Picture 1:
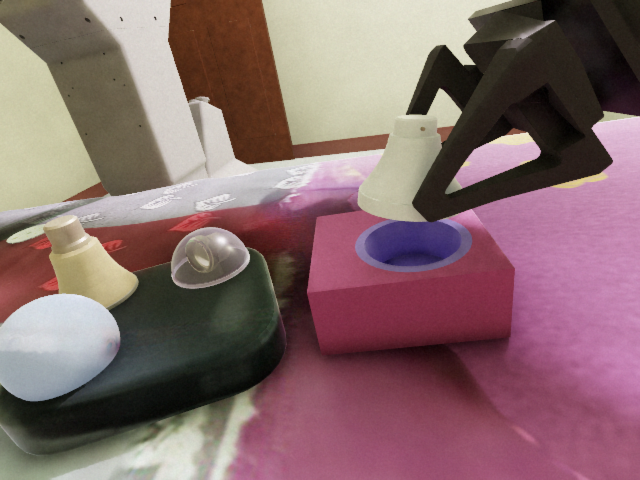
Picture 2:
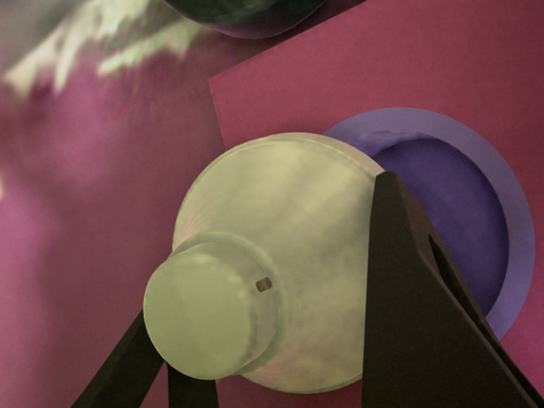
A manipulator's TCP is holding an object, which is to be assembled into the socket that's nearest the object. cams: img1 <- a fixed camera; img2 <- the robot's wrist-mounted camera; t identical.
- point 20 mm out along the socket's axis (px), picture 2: (361, 248)
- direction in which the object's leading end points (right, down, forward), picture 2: [0.40, -0.13, 0.91]
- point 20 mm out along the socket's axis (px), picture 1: (409, 212)
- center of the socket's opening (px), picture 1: (411, 240)
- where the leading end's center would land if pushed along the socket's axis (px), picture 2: (351, 250)
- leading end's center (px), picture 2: (297, 259)
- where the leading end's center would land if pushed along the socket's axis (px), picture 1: (412, 249)
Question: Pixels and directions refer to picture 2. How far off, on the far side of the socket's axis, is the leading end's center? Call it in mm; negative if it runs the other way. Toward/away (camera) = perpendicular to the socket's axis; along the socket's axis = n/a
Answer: 12
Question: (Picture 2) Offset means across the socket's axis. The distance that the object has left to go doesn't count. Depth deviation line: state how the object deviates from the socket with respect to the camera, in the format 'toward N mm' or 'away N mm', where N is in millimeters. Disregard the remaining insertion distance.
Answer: away 12 mm
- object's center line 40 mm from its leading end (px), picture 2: (216, 306)
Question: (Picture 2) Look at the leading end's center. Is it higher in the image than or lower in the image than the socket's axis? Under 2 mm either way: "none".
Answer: none
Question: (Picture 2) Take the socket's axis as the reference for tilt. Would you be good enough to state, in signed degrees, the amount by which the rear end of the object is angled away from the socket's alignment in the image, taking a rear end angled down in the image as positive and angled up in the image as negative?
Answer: +8°
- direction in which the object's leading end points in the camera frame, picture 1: [0.02, 0.91, 0.41]
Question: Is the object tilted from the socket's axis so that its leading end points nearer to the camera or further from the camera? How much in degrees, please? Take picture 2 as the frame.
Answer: further, 5°
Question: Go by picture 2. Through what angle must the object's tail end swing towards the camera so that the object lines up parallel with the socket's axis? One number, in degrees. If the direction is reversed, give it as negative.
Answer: -5
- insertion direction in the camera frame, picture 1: [0.18, 0.87, 0.46]
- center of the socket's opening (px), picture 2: (390, 243)
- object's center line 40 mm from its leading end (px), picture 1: (414, 131)
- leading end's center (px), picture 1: (409, 203)
